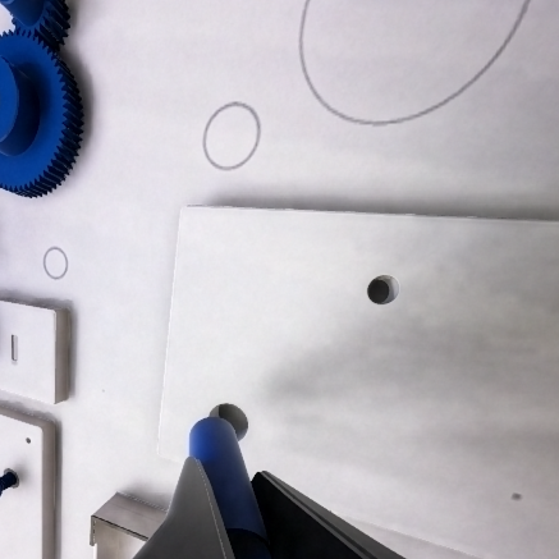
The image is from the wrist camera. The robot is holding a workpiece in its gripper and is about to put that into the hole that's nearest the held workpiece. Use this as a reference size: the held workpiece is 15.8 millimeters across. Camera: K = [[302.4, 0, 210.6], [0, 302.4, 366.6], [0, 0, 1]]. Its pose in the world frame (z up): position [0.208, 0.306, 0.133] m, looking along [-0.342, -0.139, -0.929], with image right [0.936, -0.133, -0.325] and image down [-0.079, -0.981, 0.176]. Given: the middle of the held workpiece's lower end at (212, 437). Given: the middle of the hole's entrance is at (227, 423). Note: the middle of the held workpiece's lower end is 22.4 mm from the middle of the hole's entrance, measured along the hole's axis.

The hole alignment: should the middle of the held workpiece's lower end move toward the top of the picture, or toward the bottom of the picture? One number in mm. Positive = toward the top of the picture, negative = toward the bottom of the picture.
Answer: -3.3
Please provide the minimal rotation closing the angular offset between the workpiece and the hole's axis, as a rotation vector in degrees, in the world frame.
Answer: [-7, -22, 0]
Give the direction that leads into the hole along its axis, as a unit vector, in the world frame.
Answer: [0.00, 0.00, -1.00]
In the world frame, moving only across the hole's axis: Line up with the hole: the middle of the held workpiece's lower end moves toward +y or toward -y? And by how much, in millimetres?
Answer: -y, 3.1 mm
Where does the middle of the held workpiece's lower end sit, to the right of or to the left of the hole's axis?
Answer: Right
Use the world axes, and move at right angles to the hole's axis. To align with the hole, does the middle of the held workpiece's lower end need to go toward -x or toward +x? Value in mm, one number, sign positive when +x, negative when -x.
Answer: -1.4
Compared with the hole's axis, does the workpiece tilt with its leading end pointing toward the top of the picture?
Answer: Yes
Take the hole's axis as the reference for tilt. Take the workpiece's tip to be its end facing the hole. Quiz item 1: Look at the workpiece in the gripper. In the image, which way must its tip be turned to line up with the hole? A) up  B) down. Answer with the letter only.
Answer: B
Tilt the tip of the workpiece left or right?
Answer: Right
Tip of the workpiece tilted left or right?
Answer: Left
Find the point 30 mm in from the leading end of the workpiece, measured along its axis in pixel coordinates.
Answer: (221, 497)
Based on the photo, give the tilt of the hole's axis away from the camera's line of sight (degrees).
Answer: 26°
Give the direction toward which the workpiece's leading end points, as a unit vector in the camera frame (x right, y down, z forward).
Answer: [-0.07, -0.25, 0.97]
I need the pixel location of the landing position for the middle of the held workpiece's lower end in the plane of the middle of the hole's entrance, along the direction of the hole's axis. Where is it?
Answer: (229, 416)
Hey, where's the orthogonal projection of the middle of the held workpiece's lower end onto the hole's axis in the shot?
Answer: (209, 446)
